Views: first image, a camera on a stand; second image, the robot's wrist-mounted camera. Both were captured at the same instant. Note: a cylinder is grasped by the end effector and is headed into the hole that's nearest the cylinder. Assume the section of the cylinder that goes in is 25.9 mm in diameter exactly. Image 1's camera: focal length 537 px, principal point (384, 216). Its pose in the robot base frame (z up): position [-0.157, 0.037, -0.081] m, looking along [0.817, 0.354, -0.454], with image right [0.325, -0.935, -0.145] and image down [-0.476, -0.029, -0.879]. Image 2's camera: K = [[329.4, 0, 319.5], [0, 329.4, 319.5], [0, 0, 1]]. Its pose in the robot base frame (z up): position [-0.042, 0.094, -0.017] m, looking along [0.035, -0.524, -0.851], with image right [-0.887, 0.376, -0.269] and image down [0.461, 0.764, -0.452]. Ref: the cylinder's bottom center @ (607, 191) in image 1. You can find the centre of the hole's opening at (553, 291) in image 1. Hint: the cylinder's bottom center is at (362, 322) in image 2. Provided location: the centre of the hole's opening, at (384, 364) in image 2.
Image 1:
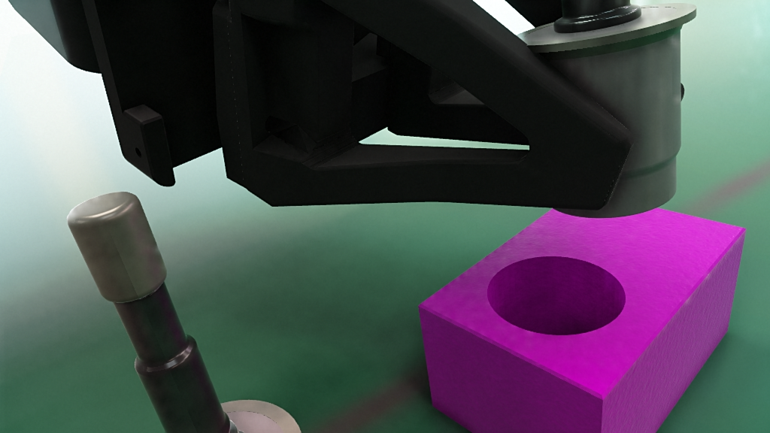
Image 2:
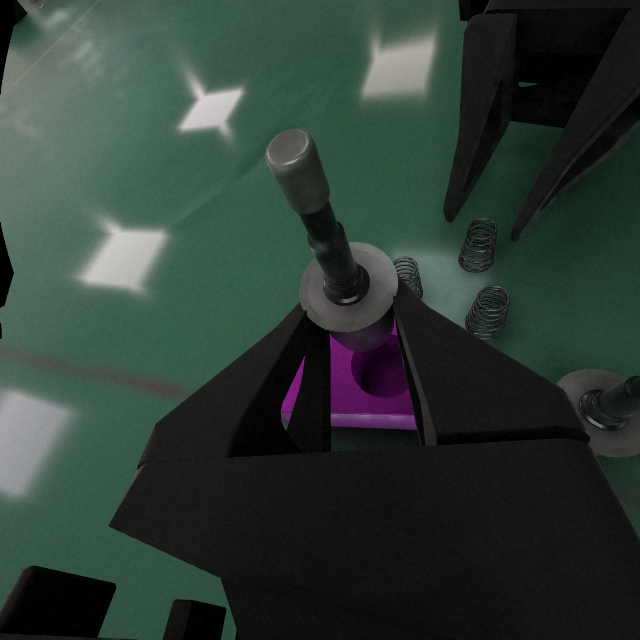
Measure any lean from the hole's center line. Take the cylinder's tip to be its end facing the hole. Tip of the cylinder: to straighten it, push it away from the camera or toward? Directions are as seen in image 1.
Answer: Away
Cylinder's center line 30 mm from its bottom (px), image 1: (597, 38)
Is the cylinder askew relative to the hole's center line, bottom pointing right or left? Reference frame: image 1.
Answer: Right
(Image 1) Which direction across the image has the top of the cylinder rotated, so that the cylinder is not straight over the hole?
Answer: Left
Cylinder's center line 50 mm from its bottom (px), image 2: (333, 253)
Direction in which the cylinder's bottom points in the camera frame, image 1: [0.22, 0.90, 0.39]
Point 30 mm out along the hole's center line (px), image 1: (553, 169)
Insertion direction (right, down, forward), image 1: [0.14, 0.88, 0.45]
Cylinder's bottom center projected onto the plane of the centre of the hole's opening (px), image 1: (602, 292)
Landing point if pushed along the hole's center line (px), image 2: (371, 346)
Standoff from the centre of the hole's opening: 24.7 mm
